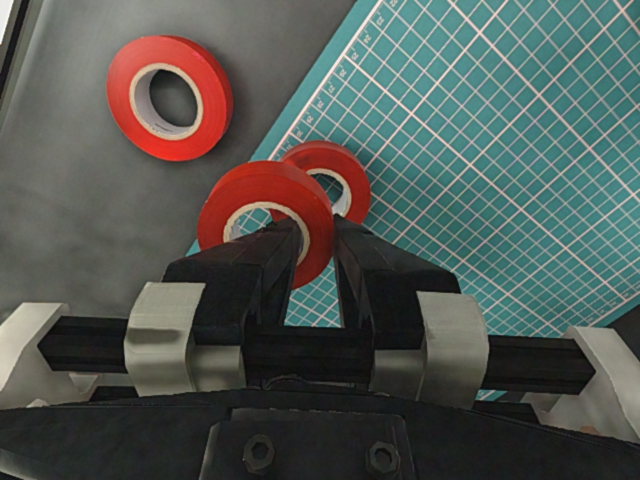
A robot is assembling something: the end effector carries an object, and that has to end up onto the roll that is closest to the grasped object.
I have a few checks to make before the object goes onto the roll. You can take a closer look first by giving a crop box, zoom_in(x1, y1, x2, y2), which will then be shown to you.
zoom_in(140, 40, 440, 340)
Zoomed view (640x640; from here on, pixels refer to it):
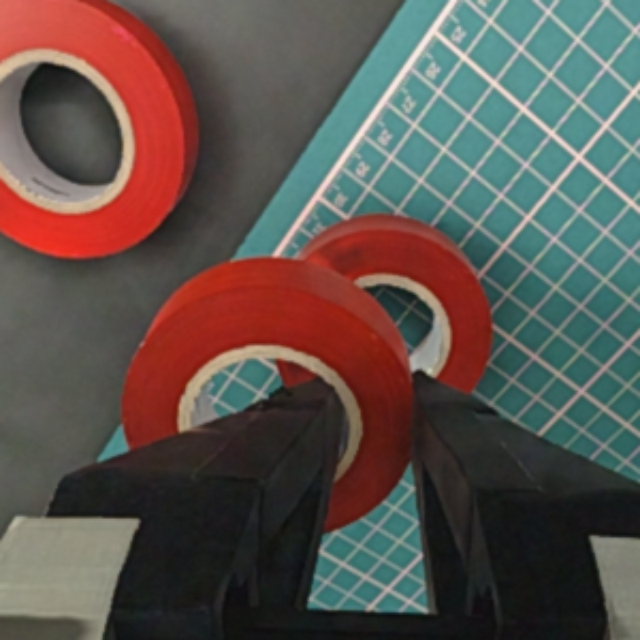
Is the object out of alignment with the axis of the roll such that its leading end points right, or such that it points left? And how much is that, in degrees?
Left, 0.8 deg
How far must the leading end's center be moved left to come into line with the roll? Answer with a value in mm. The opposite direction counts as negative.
-24.0
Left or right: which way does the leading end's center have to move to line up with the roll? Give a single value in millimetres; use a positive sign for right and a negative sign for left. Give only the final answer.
24.0
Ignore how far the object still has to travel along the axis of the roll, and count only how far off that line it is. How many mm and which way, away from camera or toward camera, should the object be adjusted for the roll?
4.1 mm away from the camera.
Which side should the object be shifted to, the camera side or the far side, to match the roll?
The far side, 4.1 mm.
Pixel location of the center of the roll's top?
[381, 341]
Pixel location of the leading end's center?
[279, 385]
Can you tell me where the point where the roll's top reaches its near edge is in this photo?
[393, 230]
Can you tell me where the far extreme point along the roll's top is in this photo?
[370, 437]
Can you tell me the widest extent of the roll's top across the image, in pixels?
222 px
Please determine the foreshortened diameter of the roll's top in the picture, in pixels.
204 px
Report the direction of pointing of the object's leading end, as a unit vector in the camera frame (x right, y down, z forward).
[-0.03, -0.51, 0.86]
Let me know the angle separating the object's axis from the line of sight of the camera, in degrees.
28.3 deg
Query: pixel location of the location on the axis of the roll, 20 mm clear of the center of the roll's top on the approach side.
[382, 374]
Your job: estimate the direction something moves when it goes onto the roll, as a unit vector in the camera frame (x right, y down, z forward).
[-0.02, -0.50, 0.87]
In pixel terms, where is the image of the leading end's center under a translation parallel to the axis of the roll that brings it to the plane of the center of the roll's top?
[293, 319]
